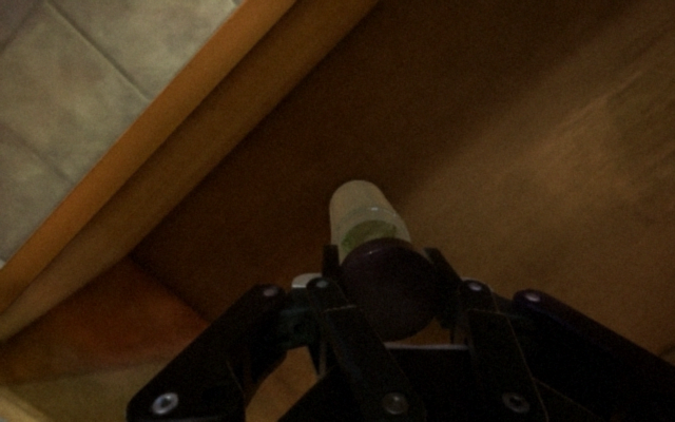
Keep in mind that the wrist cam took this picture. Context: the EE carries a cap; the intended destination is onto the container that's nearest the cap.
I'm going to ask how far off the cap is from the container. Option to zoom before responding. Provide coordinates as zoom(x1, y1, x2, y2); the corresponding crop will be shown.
zoom(310, 160, 490, 340)
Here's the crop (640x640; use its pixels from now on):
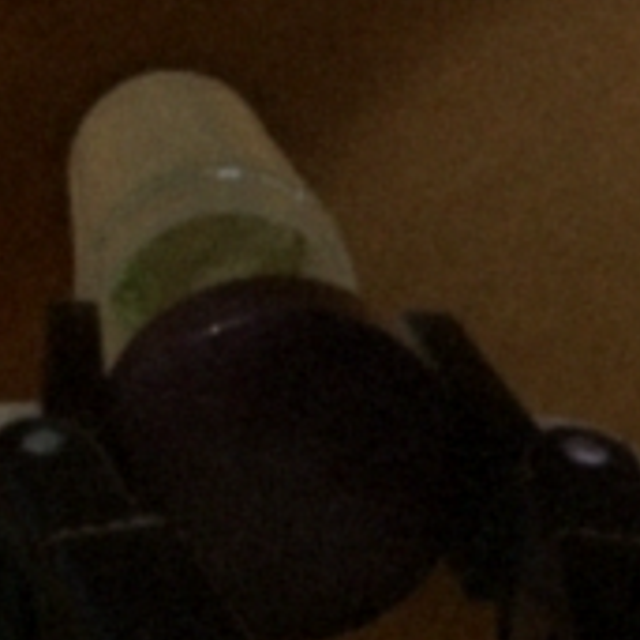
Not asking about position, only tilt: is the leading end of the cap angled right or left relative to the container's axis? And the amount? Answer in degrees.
0 deg
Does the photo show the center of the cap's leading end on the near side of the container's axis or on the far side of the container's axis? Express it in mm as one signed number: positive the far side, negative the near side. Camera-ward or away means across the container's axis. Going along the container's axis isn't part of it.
6.9
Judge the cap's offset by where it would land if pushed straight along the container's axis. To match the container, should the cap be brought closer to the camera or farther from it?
Closer
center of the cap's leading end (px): (265, 440)
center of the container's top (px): (226, 329)
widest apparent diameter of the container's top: 274 px
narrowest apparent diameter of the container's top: 249 px
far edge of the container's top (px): (266, 447)
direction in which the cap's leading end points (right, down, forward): [-0.03, -0.26, 0.96]
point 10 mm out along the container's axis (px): (236, 359)
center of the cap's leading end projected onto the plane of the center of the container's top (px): (242, 372)
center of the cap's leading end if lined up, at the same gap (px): (248, 392)
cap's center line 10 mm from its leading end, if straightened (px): (279, 480)
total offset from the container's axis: 6.9 mm
